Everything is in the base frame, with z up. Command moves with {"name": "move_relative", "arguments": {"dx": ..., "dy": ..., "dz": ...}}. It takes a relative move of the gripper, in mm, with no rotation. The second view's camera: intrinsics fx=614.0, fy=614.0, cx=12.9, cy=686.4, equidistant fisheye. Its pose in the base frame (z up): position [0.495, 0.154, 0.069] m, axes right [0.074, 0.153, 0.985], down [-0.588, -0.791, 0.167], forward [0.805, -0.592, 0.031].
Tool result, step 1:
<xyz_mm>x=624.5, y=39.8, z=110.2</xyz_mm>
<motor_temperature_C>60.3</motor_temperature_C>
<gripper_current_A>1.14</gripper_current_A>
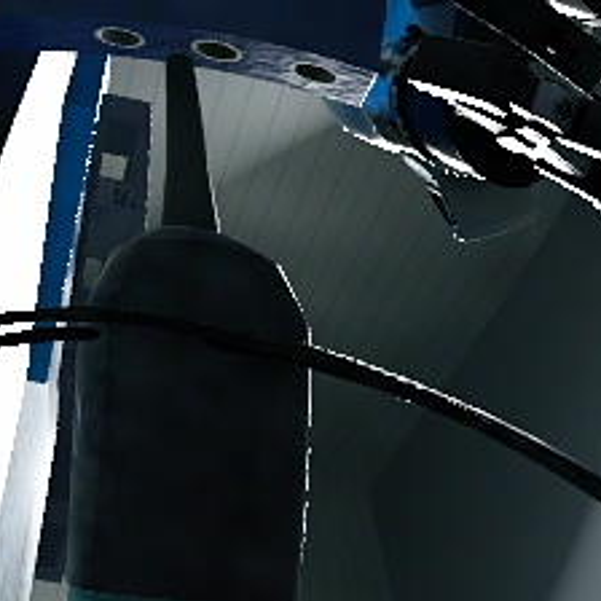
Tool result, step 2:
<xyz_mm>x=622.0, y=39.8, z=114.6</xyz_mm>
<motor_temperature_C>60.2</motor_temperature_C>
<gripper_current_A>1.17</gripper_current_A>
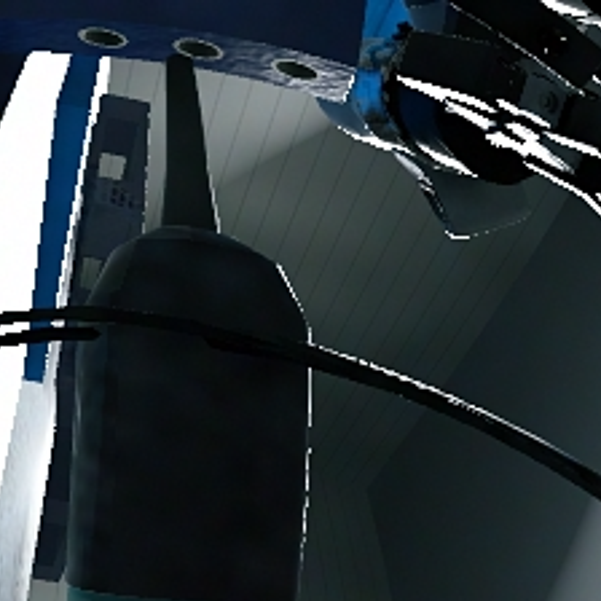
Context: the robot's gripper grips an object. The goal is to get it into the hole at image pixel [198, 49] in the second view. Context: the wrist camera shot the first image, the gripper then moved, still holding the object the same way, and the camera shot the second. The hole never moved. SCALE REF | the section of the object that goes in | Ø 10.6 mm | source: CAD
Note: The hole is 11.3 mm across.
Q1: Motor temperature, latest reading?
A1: 60.2 C
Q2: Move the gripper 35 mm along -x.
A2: {"name": "move_relative", "arguments": {"dx": -35.0, "dy": 0.0, "dz": 0.0}}
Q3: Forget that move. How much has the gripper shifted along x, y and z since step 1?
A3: x=-2.5, y=0.0, z=4.4
